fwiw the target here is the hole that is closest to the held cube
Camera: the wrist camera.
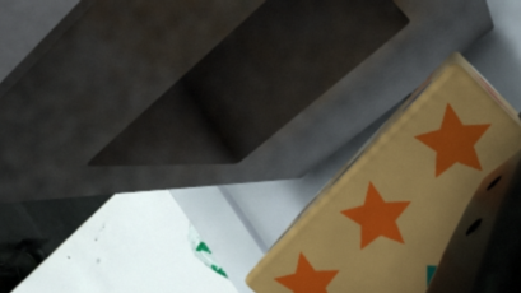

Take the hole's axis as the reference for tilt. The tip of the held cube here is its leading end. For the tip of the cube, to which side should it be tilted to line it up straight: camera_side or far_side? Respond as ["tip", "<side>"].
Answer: ["tip", "far_side"]
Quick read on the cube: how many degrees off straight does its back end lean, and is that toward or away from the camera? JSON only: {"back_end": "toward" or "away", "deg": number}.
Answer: {"back_end": "away", "deg": 11}
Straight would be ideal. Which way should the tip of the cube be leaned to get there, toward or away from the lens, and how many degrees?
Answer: Away from the lens, 11°
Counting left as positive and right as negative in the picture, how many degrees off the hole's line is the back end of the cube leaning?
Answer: -11°
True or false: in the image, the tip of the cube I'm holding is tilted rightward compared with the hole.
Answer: False
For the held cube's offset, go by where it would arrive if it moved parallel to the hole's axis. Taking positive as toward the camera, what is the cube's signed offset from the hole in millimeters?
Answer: -10.1 mm
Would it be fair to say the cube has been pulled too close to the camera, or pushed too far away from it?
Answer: pushed
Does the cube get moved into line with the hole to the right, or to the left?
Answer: left
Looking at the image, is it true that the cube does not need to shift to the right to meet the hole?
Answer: Yes
